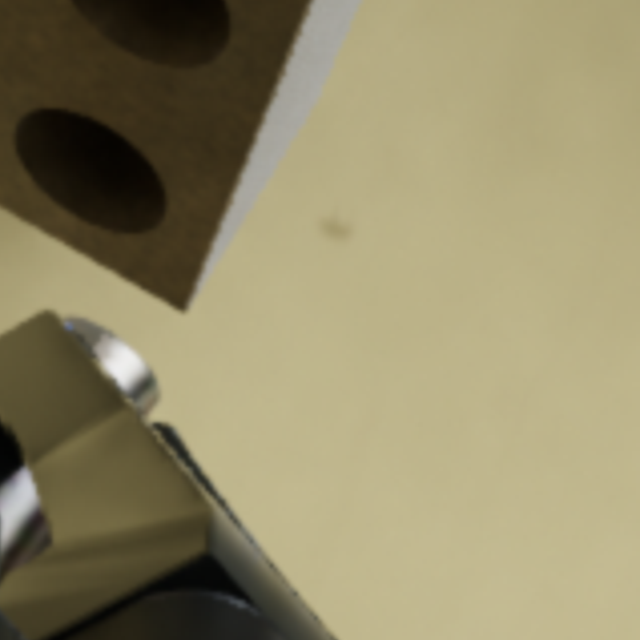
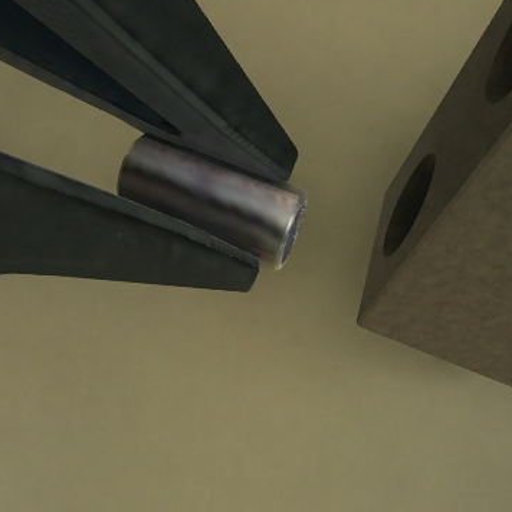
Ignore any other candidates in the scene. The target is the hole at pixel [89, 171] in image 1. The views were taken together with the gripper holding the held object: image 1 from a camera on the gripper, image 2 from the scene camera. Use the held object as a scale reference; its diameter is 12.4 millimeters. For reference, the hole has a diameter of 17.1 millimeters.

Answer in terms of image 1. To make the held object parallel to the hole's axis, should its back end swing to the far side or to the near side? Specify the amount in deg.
near side, 8°

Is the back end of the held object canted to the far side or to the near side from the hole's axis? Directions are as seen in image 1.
far side

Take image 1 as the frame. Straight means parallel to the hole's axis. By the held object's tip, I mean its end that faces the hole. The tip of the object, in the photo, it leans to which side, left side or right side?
right

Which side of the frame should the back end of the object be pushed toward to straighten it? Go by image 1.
Right

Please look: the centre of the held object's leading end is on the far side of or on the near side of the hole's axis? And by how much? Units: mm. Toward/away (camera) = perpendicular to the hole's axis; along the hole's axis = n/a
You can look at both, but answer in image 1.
far side, 2 mm

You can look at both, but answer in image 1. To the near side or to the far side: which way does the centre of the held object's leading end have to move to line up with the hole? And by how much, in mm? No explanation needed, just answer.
near side, 2 mm

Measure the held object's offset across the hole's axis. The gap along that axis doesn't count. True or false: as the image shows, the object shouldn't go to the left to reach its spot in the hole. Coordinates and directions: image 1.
False
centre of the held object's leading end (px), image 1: (109, 357)
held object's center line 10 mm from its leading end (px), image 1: (47, 438)
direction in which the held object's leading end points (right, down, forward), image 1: [0.60, -0.67, 0.44]
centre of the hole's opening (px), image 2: (407, 205)
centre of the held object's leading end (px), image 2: (294, 232)
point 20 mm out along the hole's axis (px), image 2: (287, 155)
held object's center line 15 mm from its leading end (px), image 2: (199, 195)
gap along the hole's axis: 15 mm
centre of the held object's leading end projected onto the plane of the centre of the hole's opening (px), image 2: (388, 270)
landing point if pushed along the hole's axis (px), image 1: (180, 244)
